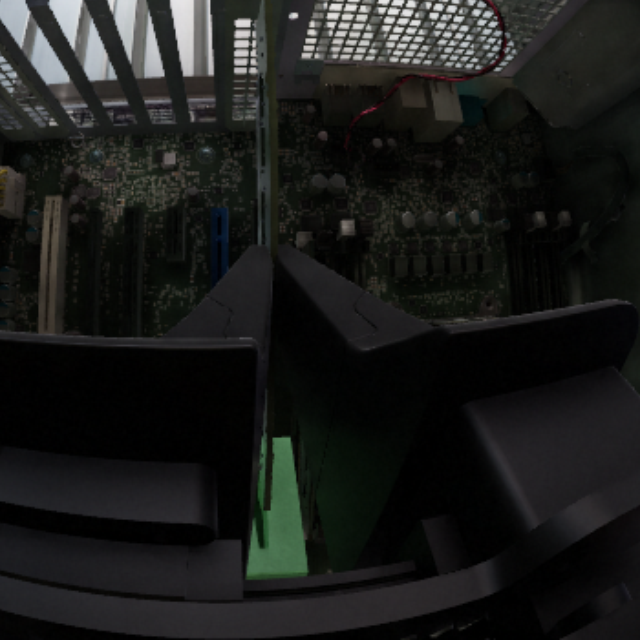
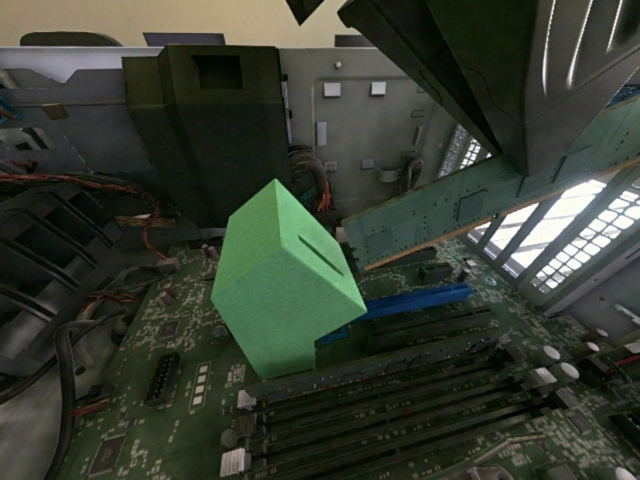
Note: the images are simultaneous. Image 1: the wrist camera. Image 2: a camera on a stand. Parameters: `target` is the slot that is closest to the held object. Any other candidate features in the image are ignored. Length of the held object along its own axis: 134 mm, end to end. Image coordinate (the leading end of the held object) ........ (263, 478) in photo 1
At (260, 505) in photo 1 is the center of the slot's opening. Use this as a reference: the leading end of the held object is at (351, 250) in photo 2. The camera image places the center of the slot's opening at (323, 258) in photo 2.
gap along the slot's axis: 10.6 mm
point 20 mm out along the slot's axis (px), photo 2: (367, 230)
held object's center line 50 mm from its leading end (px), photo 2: (475, 199)
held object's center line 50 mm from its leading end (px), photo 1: (267, 331)
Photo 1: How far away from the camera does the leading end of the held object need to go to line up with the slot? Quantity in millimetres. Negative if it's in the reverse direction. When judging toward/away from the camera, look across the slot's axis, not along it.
-4.0
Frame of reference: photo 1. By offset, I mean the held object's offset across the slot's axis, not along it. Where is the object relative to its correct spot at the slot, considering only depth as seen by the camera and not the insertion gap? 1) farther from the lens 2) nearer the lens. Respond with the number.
1
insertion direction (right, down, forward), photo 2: [-0.80, 0.55, 0.25]
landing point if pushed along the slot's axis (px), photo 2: (329, 264)
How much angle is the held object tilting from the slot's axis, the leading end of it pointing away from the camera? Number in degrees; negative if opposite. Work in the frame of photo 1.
-15.6
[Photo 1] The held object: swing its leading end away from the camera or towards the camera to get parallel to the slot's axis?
away
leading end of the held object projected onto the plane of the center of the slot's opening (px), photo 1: (261, 495)
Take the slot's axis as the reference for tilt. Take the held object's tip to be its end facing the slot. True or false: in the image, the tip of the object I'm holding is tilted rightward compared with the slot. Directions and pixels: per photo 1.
True
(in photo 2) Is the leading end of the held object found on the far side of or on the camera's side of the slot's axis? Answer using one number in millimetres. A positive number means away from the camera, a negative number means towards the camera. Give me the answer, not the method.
2.5
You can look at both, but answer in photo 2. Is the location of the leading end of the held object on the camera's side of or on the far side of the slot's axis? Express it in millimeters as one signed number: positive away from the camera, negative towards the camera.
2.5
